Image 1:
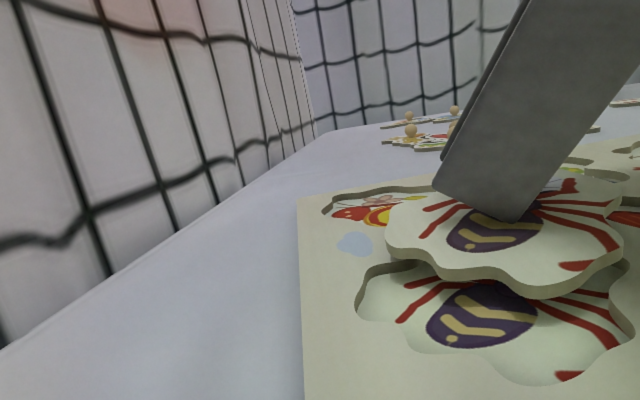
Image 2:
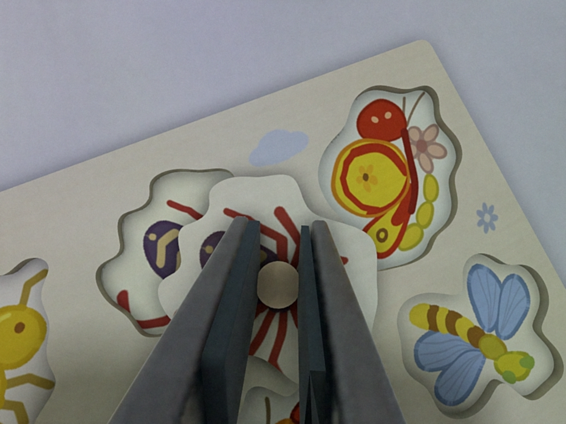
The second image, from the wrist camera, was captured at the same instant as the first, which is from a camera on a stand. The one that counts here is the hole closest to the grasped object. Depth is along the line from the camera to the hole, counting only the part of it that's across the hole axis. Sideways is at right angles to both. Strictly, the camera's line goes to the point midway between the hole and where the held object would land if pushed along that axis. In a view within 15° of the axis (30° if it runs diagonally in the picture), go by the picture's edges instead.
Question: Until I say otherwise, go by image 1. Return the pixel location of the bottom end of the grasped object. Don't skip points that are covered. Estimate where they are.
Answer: [502, 221]
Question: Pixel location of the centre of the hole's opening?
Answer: [489, 280]
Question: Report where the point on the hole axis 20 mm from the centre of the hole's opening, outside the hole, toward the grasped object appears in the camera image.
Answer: [485, 201]
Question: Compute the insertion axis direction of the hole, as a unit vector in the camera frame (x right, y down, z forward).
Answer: [0.17, 0.95, 0.26]
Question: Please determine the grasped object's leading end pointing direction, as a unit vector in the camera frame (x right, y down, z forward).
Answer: [0.21, 0.90, 0.38]
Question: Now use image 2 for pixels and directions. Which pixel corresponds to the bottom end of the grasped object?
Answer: [270, 277]
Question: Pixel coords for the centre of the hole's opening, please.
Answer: [207, 261]
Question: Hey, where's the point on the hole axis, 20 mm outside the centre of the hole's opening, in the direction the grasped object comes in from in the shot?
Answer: [198, 264]
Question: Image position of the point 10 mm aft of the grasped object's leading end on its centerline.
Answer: [268, 280]
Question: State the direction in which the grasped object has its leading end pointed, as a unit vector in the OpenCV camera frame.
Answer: [0.00, 0.14, 0.99]
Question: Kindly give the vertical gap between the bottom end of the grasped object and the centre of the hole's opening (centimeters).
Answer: 0.76
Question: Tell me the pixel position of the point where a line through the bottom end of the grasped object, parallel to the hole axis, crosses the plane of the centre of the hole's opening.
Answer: [268, 275]
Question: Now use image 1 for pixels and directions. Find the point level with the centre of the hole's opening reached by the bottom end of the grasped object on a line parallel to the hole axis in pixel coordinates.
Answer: [503, 246]
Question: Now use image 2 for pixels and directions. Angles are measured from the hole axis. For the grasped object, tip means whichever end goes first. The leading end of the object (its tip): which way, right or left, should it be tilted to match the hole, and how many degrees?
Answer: Left, 8°
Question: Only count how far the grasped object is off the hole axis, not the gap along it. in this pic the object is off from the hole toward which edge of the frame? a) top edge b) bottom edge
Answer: b
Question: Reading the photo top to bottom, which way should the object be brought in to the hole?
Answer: Toward the top
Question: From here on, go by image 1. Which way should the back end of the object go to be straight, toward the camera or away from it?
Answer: Away from the camera, by 8°.
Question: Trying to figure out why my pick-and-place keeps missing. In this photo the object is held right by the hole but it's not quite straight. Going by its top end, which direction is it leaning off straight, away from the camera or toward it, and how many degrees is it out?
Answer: Toward the camera, 8°
